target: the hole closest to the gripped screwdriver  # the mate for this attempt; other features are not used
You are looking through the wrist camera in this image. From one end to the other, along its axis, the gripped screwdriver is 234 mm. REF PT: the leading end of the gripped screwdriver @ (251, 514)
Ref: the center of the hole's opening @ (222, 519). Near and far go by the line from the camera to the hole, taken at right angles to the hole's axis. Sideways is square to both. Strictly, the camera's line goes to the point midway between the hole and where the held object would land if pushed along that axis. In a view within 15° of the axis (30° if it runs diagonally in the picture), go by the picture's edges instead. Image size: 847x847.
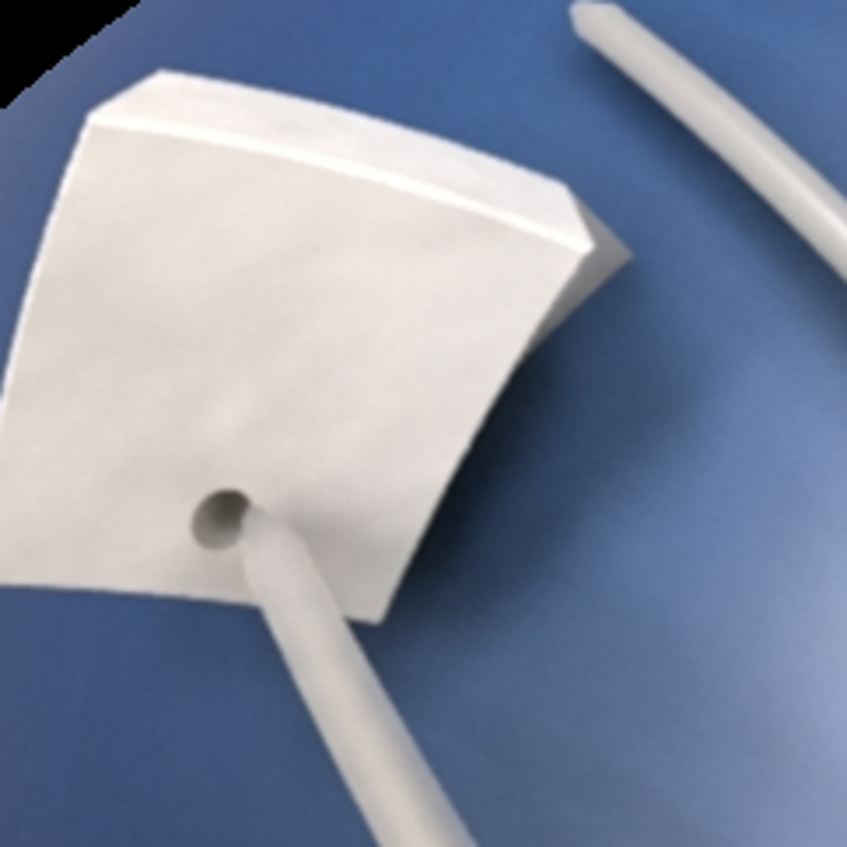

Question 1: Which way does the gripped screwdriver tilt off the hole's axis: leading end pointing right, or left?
left
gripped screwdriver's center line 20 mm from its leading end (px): (304, 612)
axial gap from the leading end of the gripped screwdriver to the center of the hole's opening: 2 mm
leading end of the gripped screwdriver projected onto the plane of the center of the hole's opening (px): (253, 506)
